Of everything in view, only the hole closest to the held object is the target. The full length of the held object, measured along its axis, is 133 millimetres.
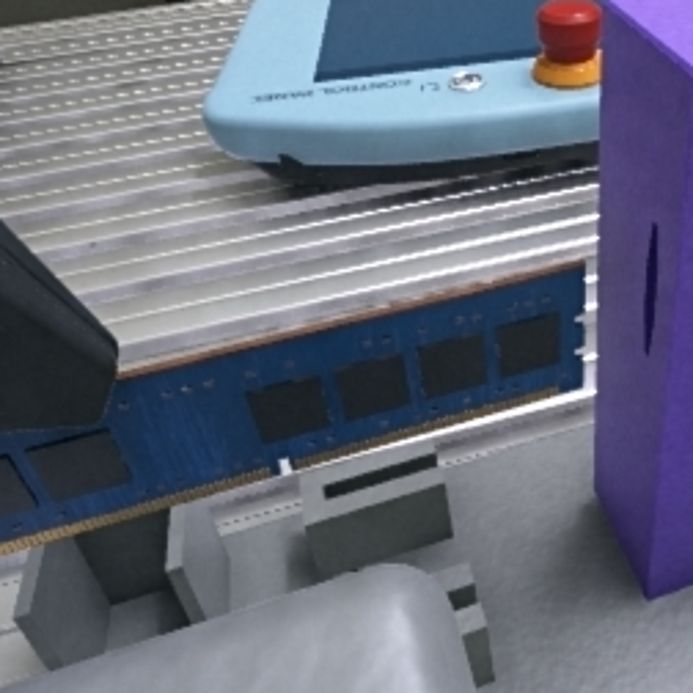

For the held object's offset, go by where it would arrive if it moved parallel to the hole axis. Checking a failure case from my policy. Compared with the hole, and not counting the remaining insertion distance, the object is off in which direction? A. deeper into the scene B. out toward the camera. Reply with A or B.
A

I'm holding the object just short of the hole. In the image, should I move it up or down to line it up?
up

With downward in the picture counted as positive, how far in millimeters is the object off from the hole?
+3 mm

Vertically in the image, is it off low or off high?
Low
